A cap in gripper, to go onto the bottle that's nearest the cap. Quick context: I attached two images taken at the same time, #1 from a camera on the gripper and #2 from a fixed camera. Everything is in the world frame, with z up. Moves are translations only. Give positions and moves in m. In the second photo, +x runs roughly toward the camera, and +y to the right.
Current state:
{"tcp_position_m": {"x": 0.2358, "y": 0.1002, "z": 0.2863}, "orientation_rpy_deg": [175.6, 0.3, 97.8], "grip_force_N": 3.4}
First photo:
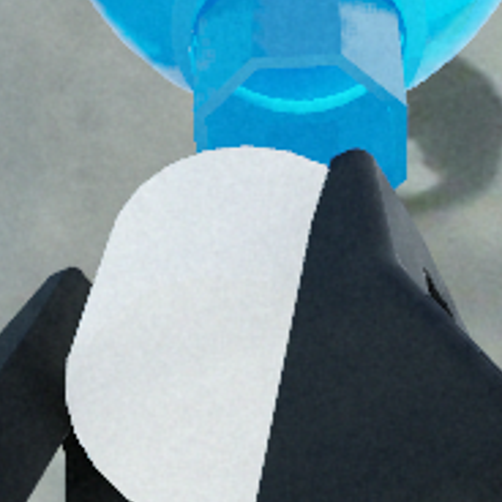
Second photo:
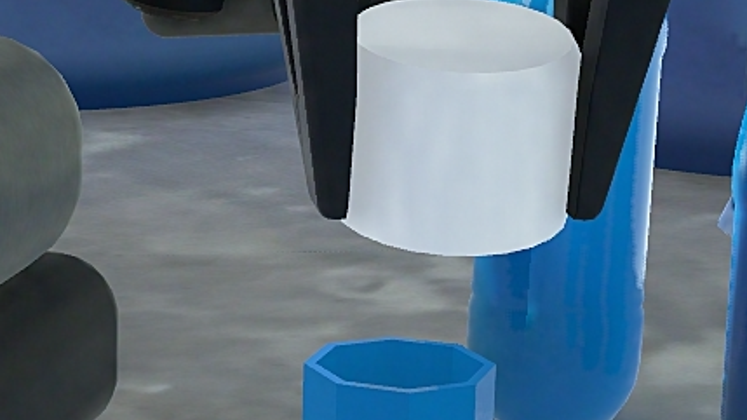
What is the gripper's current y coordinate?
0.1002 m
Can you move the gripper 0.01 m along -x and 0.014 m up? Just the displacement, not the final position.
{"x": -0.0100, "y": 0.0000, "z": 0.0140}
